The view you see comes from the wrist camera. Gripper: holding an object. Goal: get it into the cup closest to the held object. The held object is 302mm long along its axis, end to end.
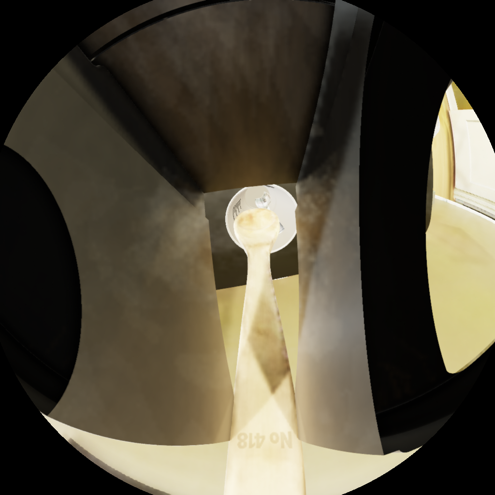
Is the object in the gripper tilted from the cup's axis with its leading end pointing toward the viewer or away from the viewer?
toward
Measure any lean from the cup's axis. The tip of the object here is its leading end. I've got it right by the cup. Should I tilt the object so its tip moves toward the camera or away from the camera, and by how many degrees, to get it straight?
Tip away from the camera, 2°
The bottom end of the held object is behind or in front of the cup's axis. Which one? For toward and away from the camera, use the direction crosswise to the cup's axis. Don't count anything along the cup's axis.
in front
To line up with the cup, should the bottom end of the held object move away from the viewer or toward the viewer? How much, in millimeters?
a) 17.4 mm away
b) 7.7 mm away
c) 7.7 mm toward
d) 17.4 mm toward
a
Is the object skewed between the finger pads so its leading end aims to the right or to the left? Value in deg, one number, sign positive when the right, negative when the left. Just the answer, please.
-1
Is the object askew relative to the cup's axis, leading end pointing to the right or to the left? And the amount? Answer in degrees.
right, 1 degree
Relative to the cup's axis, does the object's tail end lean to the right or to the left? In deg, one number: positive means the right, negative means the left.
-1
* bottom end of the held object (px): x=255, y=210
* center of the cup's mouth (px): x=263, y=220
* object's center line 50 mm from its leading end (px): x=256, y=225
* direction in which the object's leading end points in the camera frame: [0.02, -0.46, 0.89]
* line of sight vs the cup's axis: 18 degrees
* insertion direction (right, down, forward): [0.01, -0.43, 0.90]
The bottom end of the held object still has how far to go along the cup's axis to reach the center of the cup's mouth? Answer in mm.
Unclear at this size: probably 0 to 14 mm. A closer look would settle it.
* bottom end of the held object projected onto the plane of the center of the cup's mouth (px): x=255, y=209
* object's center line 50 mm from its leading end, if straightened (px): x=257, y=223
